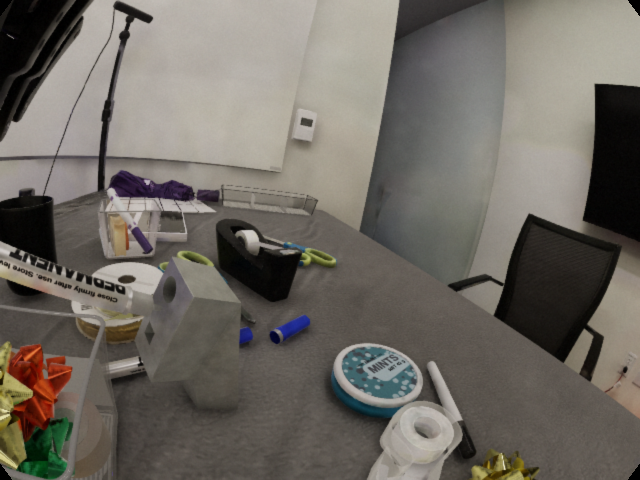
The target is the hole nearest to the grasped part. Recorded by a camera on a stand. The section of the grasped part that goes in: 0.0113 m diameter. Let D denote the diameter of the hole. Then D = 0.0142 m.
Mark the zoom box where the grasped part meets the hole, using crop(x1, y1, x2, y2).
crop(100, 250, 210, 360)
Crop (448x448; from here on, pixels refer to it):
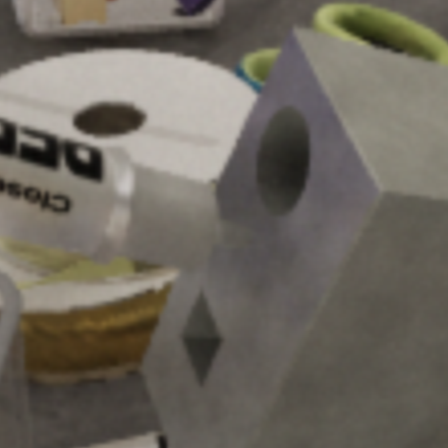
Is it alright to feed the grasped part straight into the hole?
No. Tilt the grasped part's rear end 4.3 degrees down in the image and 2.8 degrees away from the camera, pivoting on its leading end. Shift the grasped part 0.010 m up in the image and 0.003 m towards the camera. Then slide it straight in.
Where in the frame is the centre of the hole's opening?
(282, 161)
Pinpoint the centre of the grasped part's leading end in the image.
(250, 238)
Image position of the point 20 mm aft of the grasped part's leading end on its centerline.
(115, 207)
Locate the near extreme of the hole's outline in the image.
(310, 163)
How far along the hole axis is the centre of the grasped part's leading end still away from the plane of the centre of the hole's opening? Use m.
0.002 m
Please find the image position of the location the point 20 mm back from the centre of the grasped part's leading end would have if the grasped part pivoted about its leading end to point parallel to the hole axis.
(111, 219)
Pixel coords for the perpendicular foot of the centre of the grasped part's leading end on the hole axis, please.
(270, 159)
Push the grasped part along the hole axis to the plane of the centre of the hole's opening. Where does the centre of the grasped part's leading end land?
(263, 240)
